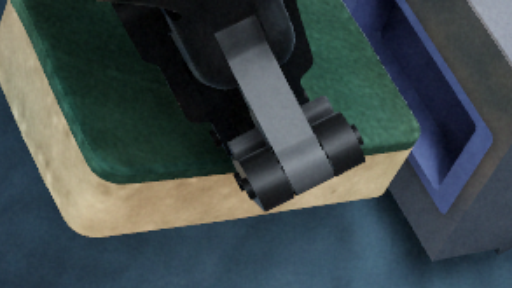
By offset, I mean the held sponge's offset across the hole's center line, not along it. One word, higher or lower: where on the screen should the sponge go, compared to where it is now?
higher
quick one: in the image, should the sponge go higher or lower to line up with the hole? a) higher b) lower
a
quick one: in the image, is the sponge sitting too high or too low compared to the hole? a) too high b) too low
b
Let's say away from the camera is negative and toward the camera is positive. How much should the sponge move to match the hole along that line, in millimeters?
+5 mm
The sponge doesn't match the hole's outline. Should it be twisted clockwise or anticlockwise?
anticlockwise
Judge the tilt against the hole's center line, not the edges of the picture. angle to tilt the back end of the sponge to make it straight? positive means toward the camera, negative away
-2.8°
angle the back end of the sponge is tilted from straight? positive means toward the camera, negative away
+2.8°
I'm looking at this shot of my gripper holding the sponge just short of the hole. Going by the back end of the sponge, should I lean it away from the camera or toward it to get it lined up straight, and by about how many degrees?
Away from the camera, 2.8°
